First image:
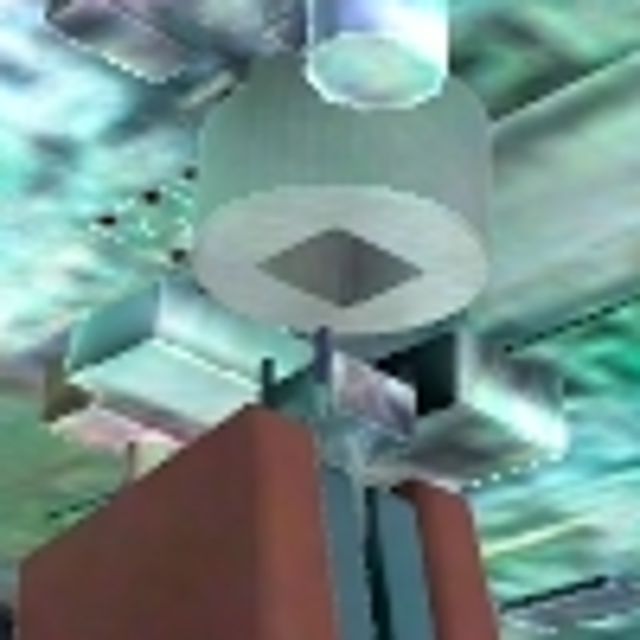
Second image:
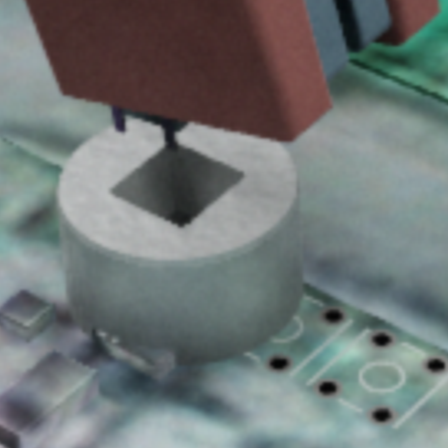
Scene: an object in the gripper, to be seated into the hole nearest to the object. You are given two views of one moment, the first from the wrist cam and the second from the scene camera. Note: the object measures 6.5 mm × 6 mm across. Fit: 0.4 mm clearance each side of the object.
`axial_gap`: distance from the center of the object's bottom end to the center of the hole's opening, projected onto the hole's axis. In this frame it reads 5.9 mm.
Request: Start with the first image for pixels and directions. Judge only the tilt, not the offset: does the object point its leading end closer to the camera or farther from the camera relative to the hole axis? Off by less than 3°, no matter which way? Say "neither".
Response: farther

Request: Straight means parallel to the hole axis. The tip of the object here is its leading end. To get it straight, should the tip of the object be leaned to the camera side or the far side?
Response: Lean it 5° to the camera side.

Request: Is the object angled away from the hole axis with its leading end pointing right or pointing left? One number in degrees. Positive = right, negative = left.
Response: -2
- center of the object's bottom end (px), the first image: (335, 365)
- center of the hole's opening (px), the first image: (339, 269)
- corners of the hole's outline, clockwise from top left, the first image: (250, 266), (335, 225), (428, 272), (344, 310)
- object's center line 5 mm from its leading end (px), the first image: (336, 445)
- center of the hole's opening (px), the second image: (177, 183)
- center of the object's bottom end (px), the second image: (174, 116)
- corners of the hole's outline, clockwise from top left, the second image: (106, 192), (171, 140), (248, 174), (182, 228)
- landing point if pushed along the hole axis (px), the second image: (178, 183)
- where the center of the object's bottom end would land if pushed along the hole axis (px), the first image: (339, 270)
